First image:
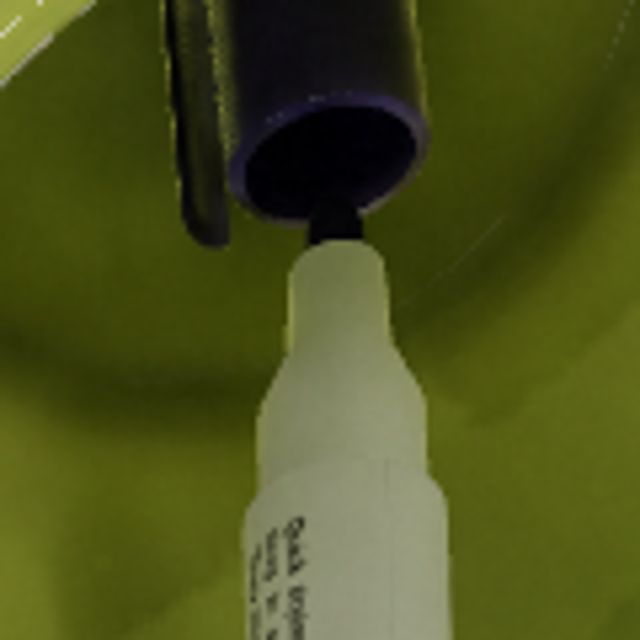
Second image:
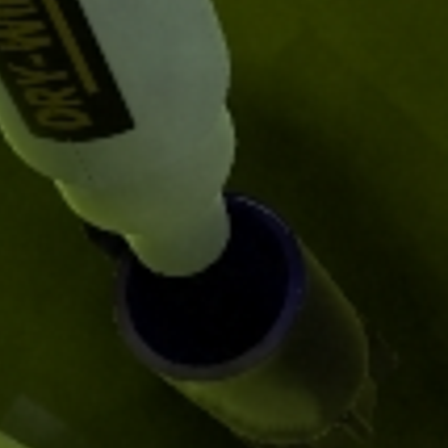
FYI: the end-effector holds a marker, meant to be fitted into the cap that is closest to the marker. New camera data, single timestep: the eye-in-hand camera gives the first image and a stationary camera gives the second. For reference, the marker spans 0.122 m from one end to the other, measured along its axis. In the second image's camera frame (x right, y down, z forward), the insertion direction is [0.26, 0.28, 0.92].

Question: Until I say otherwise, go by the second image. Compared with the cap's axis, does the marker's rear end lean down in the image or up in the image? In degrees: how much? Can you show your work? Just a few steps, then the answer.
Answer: Leading end at x=201, y=275
30 mm back along its center line: x=106, y=69
If it were straight, that would be at x=52, y=130
The difference has a component of 58.7 px up in the image
At about 14.95 px/mm, that's 58.7 / 14.95 = 3.9 mm
Its rear end leans asin(3.9 / 30) = 7° that way, so its leading end points down in the image
So: Up, 7°
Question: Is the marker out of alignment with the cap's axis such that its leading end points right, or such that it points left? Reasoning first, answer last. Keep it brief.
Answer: Leading end at x=201, y=275
30 mm back along its center line: x=106, y=69
If it were straight, that would be at x=52, y=130
The difference has a component of 49.2 px right
At about 15.25 px/mm, that's 49.2 / 15.25 = 3.2 mm
Its rear end leans asin(3.2 / 30) = 6° that way, so its leading end points left
So: Left
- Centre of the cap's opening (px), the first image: x=329, y=165
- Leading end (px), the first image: x=333, y=189
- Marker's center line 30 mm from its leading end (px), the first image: x=345, y=541
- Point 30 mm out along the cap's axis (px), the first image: x=376, y=543
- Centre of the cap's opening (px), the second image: x=206, y=284
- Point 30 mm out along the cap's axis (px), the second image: x=61, y=142
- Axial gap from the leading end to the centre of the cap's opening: 2.1 mm
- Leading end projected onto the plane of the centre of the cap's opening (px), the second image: x=209, y=284
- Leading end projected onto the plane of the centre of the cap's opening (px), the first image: x=330, y=162
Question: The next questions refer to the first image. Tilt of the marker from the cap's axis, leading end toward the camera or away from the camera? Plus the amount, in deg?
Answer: Away, 9°
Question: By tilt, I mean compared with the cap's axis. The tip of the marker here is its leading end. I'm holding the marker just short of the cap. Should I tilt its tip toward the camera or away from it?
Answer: Toward the camera.
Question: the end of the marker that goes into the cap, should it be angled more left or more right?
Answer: left
